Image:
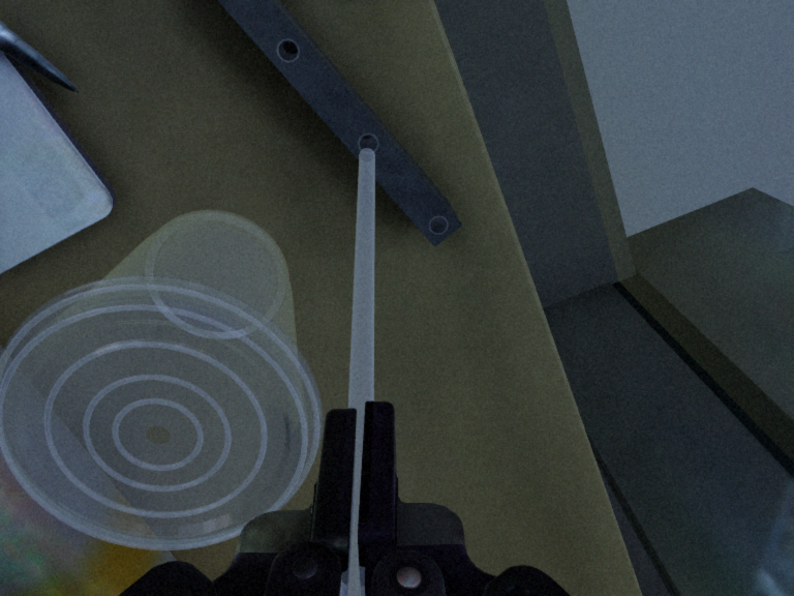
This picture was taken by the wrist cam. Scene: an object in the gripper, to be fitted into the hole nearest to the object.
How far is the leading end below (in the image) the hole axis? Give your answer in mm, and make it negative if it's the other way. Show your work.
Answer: Leading end at [367, 155], hole at [368, 143]
Gap along the axis ≈ 2.3 mm
Pushed straight in, it lands at [366, 153]
Its miss has a component of 9.8 px toward the bottom of the picture
Scale that way ≈ 2.65 px/mm
Offset = 9.8 / 2.65 = 3.7 mm
Answer: +3.7
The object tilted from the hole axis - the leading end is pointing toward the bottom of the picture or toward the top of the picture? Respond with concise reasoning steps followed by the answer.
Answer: Leading end at [367, 155]
50 mm back along its center line: [365, 229]
If it were straight, that would be at [375, 193]
The difference has a component of 37.7 px toward the bottom of the picture
At about 3.07 px/mm, that's 37.7 / 3.07 = 12.3 mm
Its rear end leans asin(12.3 / 50) = 14° that way, so its leading end points toward the top of the picture
Answer: Up
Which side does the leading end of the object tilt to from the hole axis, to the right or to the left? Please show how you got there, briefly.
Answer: Leading end at [367, 155]
50 mm back along its center line: [365, 229]
If it were straight, that would be at [375, 193]
The difference has a component of 10.5 px to the left
At about 3.2 px/mm, that's 10.5 / 3.2 = 3.3 mm
Its rear end leans asin(3.3 / 50) = 4° that way, so its leading end points to the right
Answer: Right
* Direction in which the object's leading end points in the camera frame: [-0.02, -0.64, 0.77]
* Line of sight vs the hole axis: 13 degrees
